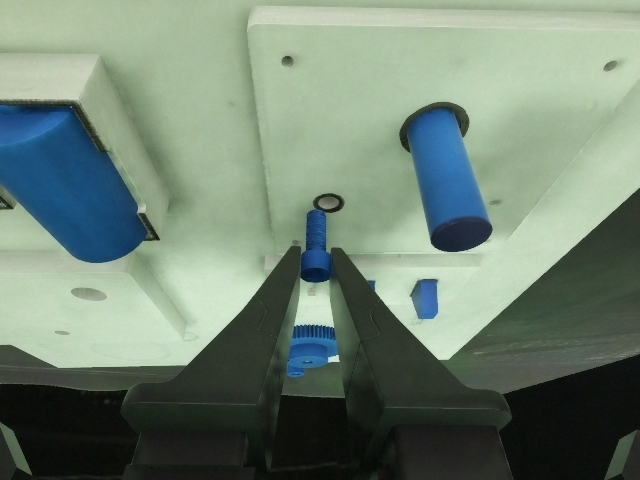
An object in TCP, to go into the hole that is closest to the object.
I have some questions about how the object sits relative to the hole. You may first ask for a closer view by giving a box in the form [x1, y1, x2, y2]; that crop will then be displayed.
[260, 180, 380, 300]
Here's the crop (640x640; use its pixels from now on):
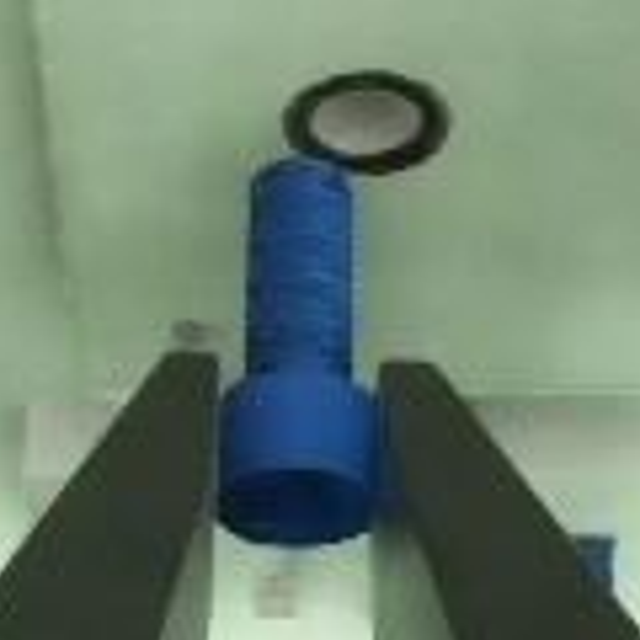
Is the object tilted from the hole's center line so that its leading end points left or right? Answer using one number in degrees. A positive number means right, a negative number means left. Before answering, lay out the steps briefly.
Leading end at (300, 188)
20 mm back along its center line: (297, 413)
If it were straight, that would be at (307, 413)
The difference has a component of 9.9 px left
At about 14.0 px/mm, that's 9.9 / 14.0 = 0.7 mm
Its back end leans asin(0.7 / 20) = 2° that way, so its leading end points right
Answer: 2
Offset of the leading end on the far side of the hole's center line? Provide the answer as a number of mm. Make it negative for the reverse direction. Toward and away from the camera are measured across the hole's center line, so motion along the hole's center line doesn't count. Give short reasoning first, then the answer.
Leading end at (300, 188), hole at (366, 126)
Gap along the axis ≈ 2.7 mm
Pushed straight in, it lands at (299, 160)
Its miss has a component of 31.3 px away from the camera
Scale that way ≈ 8.03 px/mm
Offset = 31.3 / 8.03 = 3.9 mm
Answer: 3.9
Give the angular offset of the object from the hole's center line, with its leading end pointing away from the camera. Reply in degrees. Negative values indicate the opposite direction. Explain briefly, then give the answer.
If it were straight, the object would be seen about 53° from end-on
It's seen about 53° from end-on
Its back end leans 53 - 53 = 0°
Answer: 0
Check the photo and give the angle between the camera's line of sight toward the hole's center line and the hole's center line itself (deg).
52
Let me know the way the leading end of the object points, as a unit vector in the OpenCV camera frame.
[0.01, -0.84, 0.55]
